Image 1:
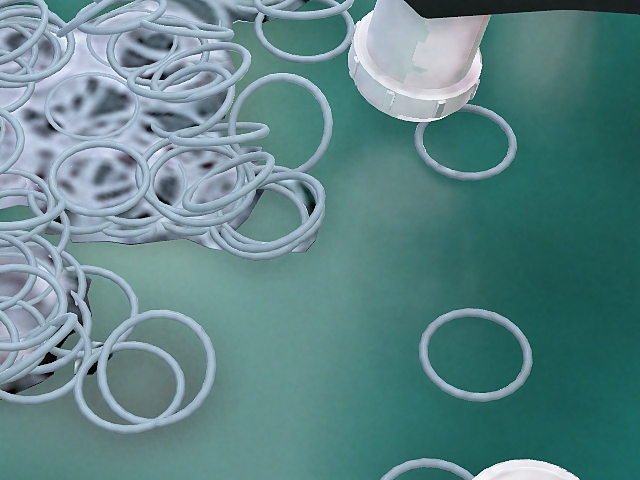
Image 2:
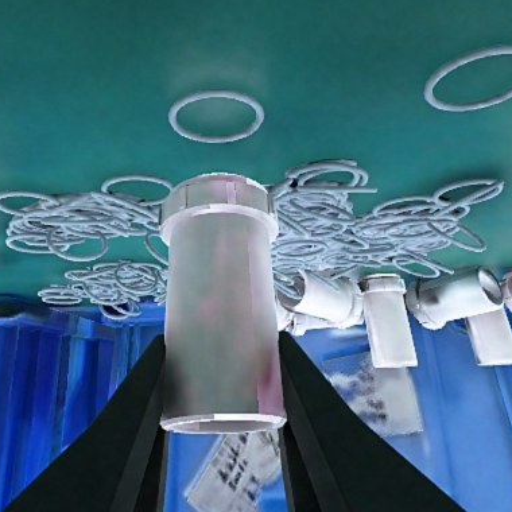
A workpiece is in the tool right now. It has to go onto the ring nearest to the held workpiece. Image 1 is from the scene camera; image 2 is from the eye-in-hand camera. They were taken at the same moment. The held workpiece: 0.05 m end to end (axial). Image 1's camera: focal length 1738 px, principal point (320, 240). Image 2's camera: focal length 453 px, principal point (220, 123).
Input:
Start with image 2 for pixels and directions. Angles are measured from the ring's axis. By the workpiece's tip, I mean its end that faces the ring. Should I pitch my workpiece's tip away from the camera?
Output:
No.

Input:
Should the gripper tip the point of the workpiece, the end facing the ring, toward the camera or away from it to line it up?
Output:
Toward the camera

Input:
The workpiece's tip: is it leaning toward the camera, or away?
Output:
away

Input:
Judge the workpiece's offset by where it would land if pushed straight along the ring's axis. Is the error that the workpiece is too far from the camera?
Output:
Yes

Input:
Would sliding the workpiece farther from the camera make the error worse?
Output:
Yes
